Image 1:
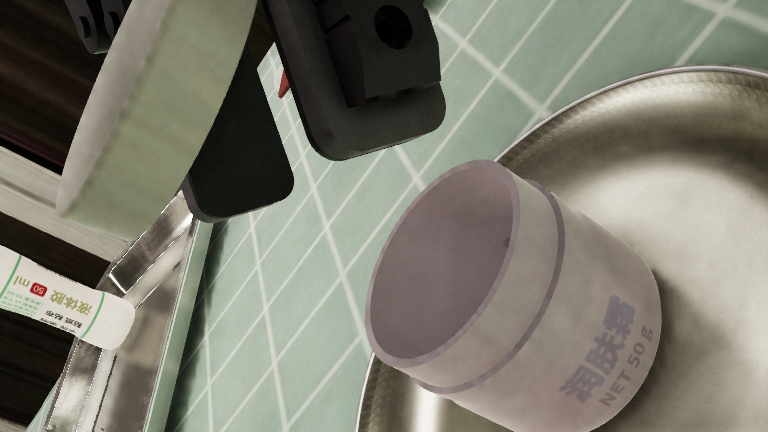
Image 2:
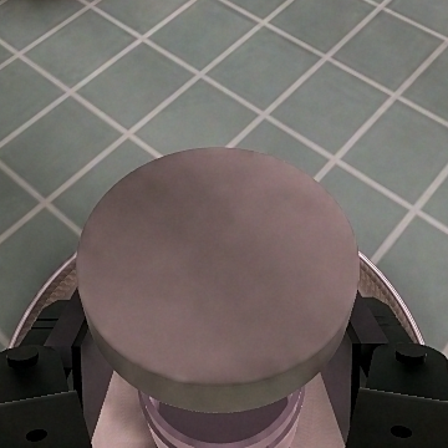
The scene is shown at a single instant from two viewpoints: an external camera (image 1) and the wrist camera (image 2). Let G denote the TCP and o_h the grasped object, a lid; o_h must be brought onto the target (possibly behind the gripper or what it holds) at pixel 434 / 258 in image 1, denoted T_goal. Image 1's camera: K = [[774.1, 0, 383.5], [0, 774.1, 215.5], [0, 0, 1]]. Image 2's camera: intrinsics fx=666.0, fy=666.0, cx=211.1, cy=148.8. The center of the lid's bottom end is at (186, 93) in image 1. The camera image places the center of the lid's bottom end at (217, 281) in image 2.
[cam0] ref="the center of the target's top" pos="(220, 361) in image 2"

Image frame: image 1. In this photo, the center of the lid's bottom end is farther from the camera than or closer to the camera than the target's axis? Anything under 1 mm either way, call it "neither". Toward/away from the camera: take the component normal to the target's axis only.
farther

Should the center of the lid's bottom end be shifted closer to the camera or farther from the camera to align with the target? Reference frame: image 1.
closer

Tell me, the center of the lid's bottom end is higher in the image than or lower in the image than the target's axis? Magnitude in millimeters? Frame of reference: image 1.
higher, 3.9 mm

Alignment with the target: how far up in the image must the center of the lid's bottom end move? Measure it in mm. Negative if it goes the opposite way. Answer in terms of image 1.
-3.9

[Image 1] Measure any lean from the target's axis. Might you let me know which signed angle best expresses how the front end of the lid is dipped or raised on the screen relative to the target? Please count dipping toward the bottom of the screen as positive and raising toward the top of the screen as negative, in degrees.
-5.5°
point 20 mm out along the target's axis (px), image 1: (354, 213)
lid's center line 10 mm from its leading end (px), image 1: (128, 67)
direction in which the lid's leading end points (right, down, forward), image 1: [0.81, 0.35, 0.46]
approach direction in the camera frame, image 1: [0.78, 0.44, 0.44]
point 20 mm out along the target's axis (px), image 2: (218, 332)
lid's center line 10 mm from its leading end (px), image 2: (217, 252)
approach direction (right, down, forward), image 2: [0.03, 0.61, 0.79]
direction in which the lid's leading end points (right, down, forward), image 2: [0.01, 0.69, 0.73]
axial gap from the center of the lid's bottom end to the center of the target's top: 56.8 mm
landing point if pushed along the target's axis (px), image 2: (221, 378)
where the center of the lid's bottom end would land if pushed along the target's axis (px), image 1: (439, 239)
